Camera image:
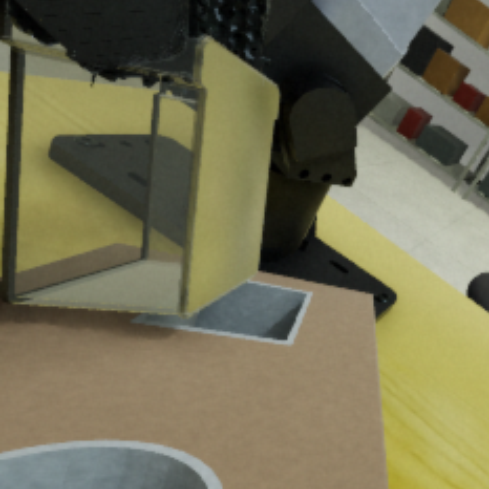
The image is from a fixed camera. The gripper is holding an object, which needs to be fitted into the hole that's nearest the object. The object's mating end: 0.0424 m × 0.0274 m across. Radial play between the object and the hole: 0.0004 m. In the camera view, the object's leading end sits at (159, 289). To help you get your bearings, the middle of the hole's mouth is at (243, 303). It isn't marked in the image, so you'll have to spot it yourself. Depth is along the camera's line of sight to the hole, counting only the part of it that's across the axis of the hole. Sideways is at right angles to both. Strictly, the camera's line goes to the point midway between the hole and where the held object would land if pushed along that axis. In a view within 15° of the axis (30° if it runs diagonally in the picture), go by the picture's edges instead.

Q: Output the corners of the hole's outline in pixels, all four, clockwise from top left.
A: (142, 320), (208, 274), (307, 293), (286, 340)
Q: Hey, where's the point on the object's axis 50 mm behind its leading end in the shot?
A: (177, 74)
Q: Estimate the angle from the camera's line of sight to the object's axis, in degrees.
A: 74 degrees
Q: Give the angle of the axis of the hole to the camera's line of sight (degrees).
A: 71 degrees
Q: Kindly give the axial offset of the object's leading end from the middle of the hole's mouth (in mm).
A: 5 mm
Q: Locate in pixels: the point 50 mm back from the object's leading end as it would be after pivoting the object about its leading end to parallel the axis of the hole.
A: (215, 85)
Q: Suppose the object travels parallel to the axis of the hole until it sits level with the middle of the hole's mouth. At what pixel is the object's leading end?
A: (154, 307)
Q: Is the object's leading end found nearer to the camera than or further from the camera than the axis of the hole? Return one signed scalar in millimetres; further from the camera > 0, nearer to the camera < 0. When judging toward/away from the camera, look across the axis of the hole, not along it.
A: -10
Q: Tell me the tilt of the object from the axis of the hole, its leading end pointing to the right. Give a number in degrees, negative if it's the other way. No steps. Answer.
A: +8
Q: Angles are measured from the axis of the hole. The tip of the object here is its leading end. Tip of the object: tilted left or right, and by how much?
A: Right by 8°
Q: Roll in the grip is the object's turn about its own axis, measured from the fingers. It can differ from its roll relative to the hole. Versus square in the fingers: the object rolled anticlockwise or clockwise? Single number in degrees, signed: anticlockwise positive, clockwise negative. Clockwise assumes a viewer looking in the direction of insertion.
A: -5
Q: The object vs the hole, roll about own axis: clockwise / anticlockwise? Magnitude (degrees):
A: clockwise, 6 degrees
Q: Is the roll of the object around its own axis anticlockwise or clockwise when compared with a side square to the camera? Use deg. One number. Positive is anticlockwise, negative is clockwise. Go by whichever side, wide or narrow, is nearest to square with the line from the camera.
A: -24
